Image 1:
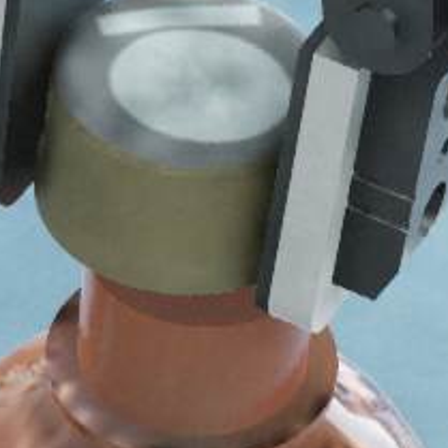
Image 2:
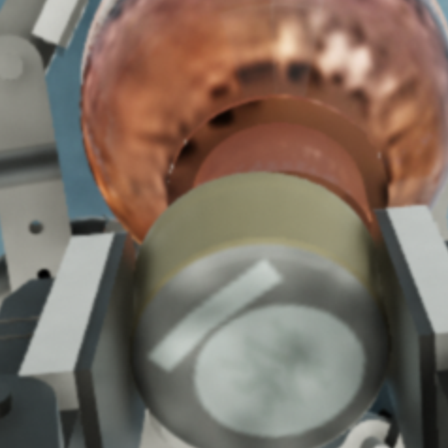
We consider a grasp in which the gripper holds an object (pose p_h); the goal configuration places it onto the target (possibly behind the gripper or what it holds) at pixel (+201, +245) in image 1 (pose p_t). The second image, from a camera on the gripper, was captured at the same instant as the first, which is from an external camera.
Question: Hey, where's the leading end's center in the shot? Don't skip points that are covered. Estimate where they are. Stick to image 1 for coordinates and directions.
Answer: (178, 195)
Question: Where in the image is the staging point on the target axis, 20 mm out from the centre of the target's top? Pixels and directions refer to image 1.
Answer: (212, 107)
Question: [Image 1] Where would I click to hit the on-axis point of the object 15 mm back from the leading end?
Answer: (189, 91)
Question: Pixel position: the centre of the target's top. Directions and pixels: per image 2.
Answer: (282, 257)
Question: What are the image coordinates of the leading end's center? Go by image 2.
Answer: (258, 282)
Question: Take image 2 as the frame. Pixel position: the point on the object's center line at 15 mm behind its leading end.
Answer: (261, 346)
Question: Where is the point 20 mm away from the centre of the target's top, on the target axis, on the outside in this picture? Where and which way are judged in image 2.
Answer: (285, 341)
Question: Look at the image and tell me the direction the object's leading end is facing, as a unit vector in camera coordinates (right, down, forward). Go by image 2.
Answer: [-0.13, -0.39, 0.91]
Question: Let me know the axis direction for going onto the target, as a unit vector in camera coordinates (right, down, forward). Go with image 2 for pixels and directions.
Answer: [-0.11, -0.41, 0.91]
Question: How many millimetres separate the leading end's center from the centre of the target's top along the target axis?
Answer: 5.9 mm
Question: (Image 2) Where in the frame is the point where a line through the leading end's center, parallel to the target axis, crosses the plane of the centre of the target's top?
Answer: (258, 260)
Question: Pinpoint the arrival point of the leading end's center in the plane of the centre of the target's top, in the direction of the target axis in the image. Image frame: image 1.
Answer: (175, 235)
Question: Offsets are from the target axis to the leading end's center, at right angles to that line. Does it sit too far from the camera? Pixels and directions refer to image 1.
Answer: Yes.
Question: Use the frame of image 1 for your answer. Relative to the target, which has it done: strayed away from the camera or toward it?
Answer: away
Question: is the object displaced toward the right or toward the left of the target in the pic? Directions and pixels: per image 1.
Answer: toward the left
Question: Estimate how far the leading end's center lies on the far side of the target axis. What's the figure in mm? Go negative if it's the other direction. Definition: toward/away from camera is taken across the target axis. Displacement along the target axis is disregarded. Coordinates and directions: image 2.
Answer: 0.2
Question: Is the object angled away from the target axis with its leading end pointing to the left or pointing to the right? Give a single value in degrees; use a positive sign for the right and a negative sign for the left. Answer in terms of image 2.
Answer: -1
